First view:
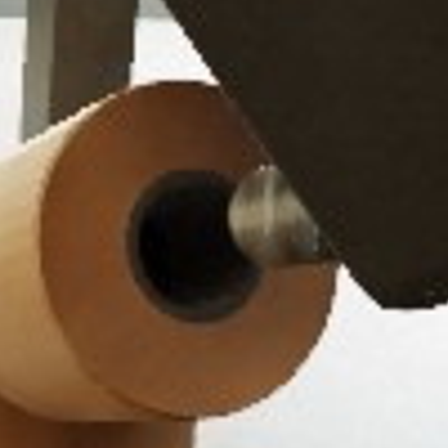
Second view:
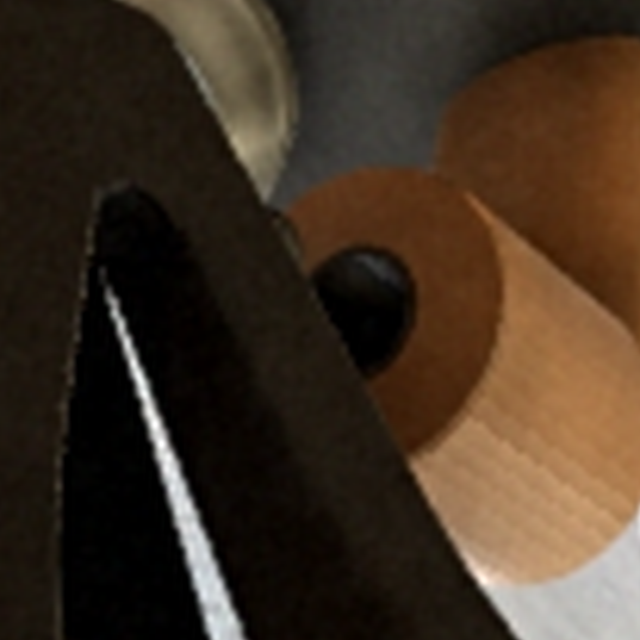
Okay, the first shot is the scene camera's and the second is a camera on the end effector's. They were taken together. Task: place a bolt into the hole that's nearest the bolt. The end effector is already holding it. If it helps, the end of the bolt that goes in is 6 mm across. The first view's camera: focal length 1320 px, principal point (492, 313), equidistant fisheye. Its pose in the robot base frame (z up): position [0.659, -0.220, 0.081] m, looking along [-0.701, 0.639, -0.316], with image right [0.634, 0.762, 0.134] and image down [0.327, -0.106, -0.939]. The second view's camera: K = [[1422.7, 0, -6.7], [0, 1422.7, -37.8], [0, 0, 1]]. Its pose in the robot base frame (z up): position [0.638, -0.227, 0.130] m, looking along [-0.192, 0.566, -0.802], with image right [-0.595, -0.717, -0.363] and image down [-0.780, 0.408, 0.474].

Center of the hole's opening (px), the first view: (197, 245)

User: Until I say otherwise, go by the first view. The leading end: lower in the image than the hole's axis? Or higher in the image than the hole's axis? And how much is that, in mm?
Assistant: Higher, 1 mm
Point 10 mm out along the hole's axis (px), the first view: (273, 225)
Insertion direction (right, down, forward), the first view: [-0.63, 0.08, 0.77]
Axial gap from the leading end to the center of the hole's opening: 9 mm
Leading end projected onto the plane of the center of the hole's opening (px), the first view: (194, 238)
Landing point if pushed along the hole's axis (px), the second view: (353, 320)
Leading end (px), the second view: (275, 265)

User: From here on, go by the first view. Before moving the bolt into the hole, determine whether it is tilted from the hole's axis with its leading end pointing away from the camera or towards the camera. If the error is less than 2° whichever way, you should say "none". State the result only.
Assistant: Towards

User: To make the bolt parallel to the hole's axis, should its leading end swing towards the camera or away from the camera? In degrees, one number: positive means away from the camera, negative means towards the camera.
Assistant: 7
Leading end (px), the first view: (260, 220)
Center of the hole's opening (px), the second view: (350, 314)
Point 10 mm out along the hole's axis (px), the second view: (263, 252)
